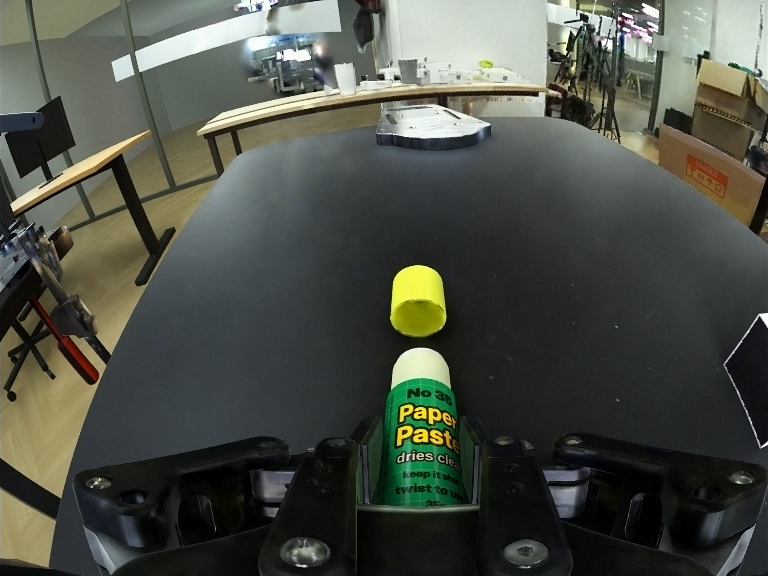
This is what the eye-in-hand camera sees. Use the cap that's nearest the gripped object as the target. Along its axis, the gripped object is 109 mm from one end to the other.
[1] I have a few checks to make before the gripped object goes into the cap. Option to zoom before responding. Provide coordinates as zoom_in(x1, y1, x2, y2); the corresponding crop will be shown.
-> zoom_in(230, 200, 570, 540)
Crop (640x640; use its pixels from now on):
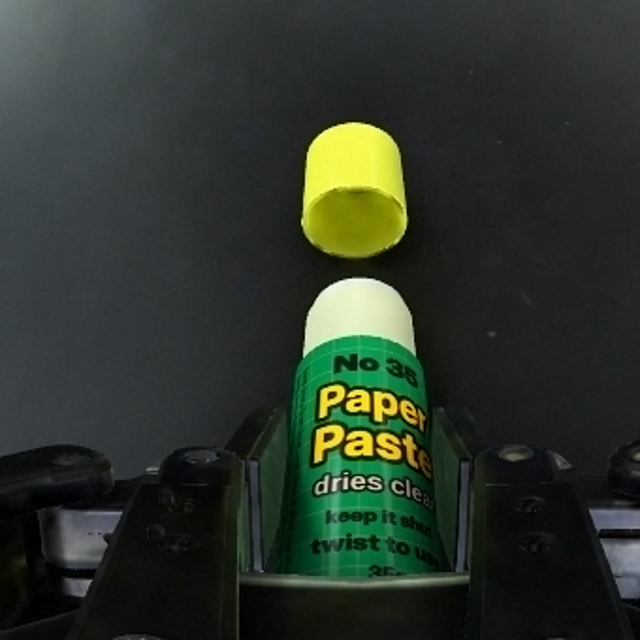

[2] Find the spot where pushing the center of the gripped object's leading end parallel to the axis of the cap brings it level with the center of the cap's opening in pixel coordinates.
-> x=357, y=232

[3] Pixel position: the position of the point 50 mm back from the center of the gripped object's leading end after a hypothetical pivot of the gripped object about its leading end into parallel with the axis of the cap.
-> x=359, y=495

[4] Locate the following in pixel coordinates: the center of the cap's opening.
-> x=354, y=224

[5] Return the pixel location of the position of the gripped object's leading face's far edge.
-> x=359, y=348

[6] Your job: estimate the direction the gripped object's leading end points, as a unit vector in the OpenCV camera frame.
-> [0.08, -0.46, 0.89]

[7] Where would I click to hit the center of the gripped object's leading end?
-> x=359, y=314

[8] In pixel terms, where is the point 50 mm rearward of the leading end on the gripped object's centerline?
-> x=359, y=470

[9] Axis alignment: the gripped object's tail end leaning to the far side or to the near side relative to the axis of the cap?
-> near side

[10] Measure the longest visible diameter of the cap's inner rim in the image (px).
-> 95 px

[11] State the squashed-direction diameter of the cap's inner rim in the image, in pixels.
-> 66 px

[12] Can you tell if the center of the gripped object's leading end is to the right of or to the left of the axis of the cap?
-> right

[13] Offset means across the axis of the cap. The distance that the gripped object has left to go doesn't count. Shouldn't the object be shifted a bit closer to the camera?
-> Yes

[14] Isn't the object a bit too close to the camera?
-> No
